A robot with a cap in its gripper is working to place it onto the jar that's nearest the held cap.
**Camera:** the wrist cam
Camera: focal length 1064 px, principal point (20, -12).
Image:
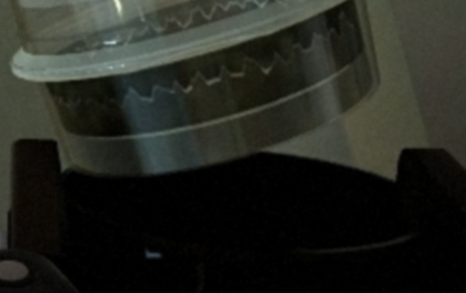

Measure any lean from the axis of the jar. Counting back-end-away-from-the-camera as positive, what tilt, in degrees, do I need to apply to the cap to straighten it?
3 degrees
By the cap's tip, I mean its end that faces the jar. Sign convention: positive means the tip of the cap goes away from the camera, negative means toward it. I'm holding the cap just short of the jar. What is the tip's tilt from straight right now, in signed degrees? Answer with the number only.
3
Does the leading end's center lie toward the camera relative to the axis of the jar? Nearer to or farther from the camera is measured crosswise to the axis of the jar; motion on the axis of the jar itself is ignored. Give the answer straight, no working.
yes
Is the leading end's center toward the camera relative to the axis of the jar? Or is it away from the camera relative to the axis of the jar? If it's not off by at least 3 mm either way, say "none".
toward
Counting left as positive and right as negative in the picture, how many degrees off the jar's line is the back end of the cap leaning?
18°
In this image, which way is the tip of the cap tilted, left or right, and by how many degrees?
Right, 18 degrees
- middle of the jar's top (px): (217, 114)
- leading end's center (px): (239, 190)
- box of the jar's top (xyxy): [64, 60, 380, 178]
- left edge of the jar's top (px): (63, 155)
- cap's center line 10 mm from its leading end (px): (236, 257)
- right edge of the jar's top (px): (378, 71)
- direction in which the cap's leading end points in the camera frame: [0.03, -1.00, -0.09]
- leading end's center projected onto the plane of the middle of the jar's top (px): (221, 126)
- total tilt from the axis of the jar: 19 degrees
